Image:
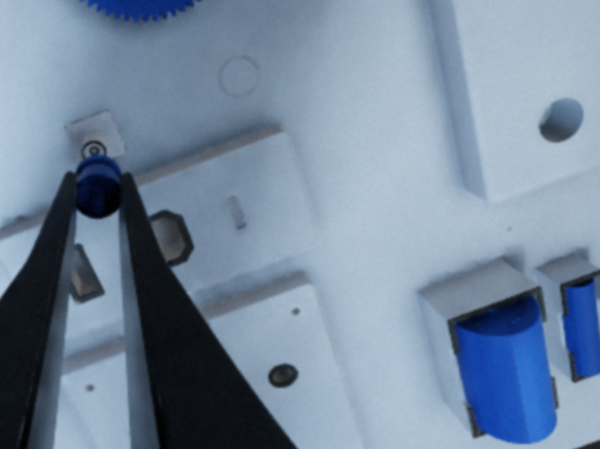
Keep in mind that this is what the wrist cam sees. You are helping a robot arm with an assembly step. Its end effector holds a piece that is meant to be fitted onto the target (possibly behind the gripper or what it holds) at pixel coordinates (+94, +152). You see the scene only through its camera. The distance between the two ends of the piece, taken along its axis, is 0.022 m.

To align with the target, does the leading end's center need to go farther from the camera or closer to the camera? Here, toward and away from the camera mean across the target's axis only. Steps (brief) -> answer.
Leading end at (98, 176), target at (94, 152)
Gap along the axis ≈ 16.2 mm
Pushed straight on, it lands at (99, 159)
Its miss has a component of 5.9 px farther from the camera
Scale that way ≈ 2.81 px/mm
Offset = 5.9 / 2.81 = 2.1 mm
Answer: Closer
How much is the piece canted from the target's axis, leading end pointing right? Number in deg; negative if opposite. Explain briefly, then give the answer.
Leading end at (98, 176)
20 mm back along its center line: (97, 204)
If it were straight, that would be at (95, 204)
The difference has a component of 1.9 px right
At about 3.8 px/mm, that's 1.9 / 3.8 = 0.5 mm
Its back end leans asin(0.5 / 20) = 1° that way, so its leading end points left
Answer: -1
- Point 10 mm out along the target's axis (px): (92, 163)
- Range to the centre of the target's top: 16.0 cm
